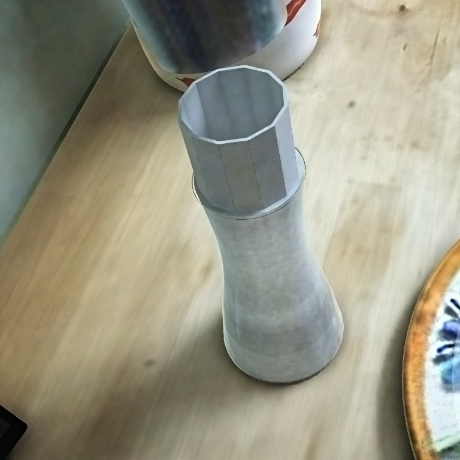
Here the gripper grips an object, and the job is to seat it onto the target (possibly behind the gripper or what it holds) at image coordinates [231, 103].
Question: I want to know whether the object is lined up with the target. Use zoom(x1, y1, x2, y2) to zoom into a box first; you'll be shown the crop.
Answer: zoom(140, 0, 350, 210)
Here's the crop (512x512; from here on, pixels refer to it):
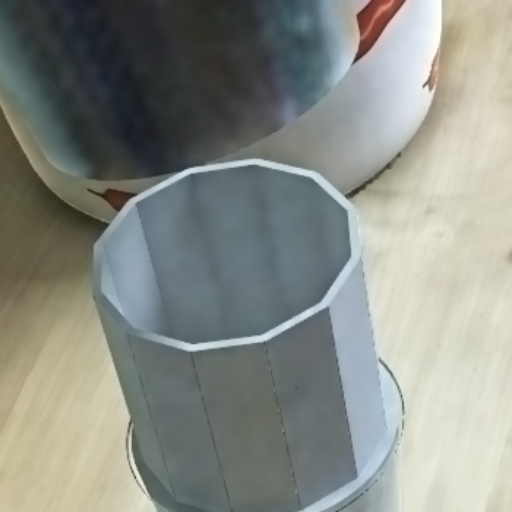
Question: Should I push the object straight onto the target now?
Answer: Not yet. Swing the object's top 8° right and 12° to the near side, pivoting on its bottom. Shift the object 1.6 mm left and 2.7 mm to the near side. Then push it straight on.
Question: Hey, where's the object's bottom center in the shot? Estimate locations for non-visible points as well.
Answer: (197, 85)
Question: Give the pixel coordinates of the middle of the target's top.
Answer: (224, 250)
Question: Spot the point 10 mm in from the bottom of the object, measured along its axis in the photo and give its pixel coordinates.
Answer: (173, 22)
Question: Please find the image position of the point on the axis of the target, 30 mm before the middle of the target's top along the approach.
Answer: (188, 93)
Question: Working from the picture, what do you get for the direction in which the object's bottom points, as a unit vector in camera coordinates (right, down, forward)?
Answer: [0.33, 0.72, 0.61]
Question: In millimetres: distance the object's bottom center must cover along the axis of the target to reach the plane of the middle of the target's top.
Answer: 28.9 mm
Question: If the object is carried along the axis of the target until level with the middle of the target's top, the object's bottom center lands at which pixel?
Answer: (231, 237)
